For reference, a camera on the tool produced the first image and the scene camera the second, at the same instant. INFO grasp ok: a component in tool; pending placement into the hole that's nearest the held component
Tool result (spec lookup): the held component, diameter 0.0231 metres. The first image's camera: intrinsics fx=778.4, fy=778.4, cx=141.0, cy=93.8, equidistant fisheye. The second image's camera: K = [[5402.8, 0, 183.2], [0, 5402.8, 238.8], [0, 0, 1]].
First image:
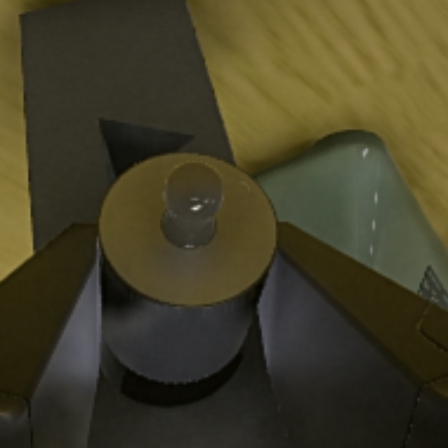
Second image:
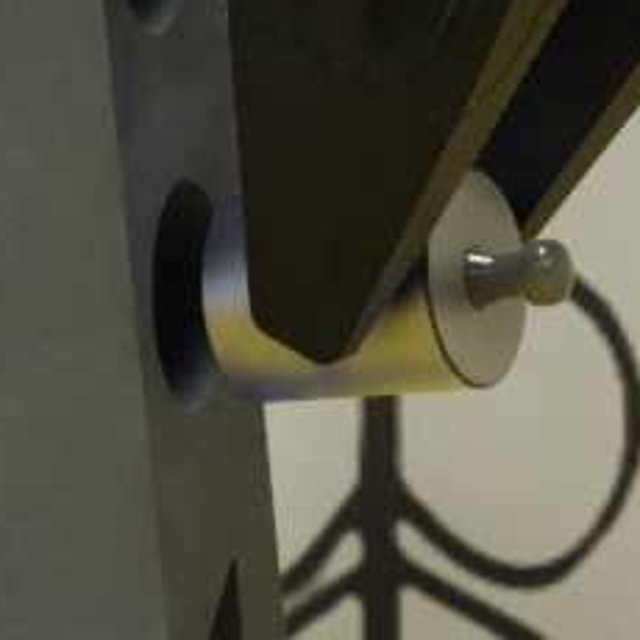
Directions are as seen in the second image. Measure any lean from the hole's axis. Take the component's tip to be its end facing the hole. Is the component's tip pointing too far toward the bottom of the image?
Yes
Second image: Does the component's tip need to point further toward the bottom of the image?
No
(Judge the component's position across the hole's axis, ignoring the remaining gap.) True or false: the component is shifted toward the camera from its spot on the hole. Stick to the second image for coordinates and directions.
True
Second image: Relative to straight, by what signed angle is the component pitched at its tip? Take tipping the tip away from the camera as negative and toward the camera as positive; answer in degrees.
-11°
